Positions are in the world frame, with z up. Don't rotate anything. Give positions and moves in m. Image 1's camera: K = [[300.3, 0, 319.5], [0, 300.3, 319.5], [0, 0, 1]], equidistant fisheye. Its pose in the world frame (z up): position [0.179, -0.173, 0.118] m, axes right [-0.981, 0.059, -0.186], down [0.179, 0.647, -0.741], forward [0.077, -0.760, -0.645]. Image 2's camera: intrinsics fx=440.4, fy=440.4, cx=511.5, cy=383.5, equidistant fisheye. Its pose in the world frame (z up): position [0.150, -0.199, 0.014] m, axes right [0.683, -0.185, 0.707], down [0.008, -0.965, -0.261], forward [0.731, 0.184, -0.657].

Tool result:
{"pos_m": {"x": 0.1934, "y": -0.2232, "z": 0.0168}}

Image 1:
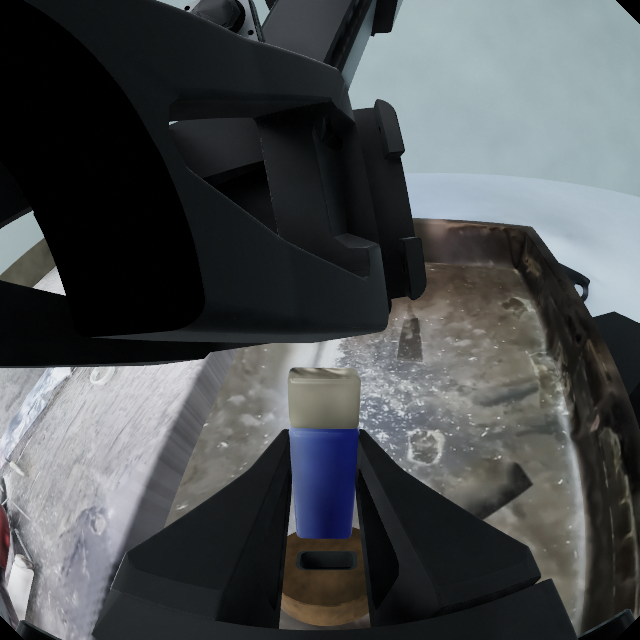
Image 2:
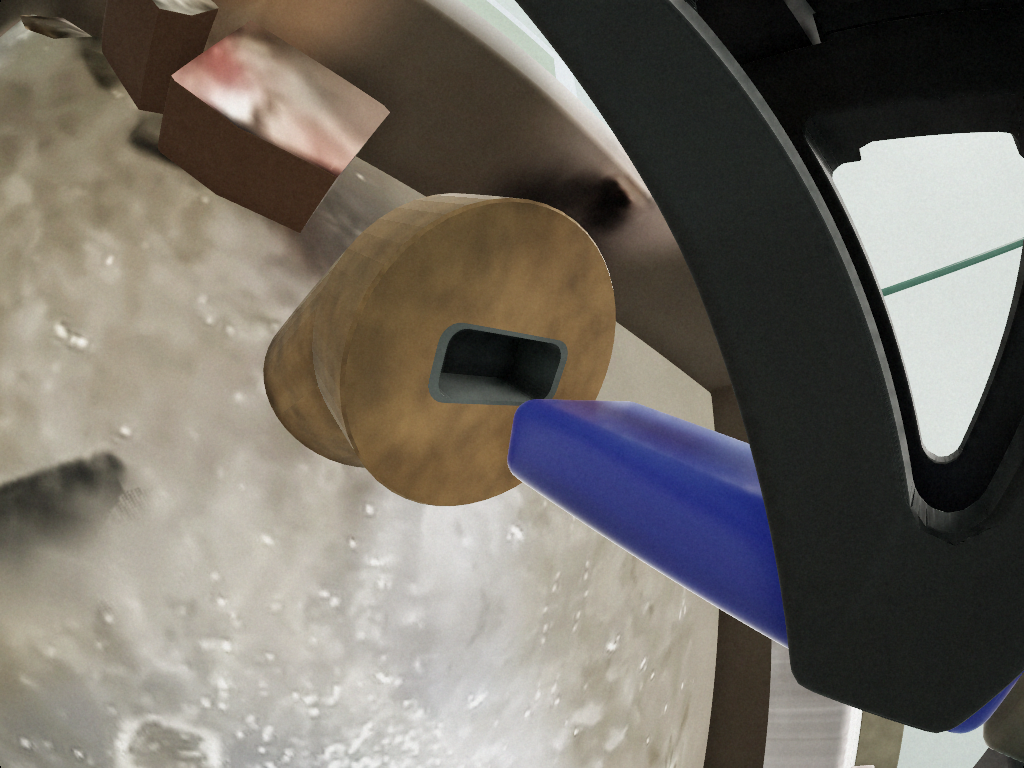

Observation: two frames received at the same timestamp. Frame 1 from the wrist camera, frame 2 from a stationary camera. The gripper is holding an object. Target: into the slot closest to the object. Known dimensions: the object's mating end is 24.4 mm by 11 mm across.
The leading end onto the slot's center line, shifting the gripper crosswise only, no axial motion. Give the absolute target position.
{"x": 0.1931, "y": -0.2208, "z": 0.0186}

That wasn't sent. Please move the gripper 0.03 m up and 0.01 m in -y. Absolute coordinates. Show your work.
Now at {"x": 0.1934, "y": -0.2232, "z": 0.0168}
Move by {"x": 0.0000, "y": -0.0100, "z": 0.0300}
x: 0.1934 + 0.0000 = 0.1934
y: -0.2232 - 0.0100 = -0.2332
z: 0.0168 + 0.0300 = 0.0468
So: {"x": 0.1934, "y": -0.2332, "z": 0.0468}
